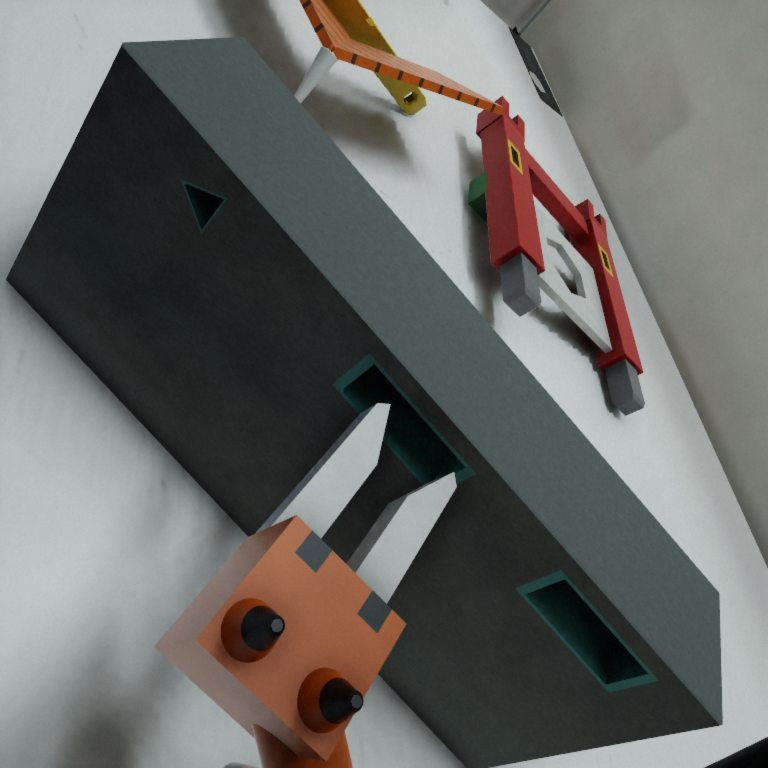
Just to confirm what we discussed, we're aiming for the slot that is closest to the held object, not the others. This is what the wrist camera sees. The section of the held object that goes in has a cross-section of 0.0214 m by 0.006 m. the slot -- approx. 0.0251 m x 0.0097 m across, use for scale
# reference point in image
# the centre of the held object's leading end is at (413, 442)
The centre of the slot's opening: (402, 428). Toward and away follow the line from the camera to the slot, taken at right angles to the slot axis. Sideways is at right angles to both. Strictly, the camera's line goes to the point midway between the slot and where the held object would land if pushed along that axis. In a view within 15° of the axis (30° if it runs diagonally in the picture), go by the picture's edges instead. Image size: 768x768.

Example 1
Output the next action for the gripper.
Tilt the held object's rear end 14° closer to the camera, pivoting on its leading end. Shift the held object 3.1 mm left. Then guide it straight in.
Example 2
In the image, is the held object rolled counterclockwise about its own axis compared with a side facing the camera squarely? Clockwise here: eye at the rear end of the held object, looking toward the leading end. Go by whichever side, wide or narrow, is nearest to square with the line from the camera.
no
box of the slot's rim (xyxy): [341, 364, 465, 488]
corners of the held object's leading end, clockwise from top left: (367, 408), (385, 397), (459, 477), (439, 485)
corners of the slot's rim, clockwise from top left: (341, 390), (374, 364), (465, 467), (429, 488)
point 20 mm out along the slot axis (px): (356, 492)
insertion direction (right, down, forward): [0.40, -0.46, 0.80]
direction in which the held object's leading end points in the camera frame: [0.50, -0.59, 0.63]
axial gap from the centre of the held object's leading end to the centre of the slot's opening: 1.3 mm
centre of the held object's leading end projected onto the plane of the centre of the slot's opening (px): (415, 439)
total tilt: 14°
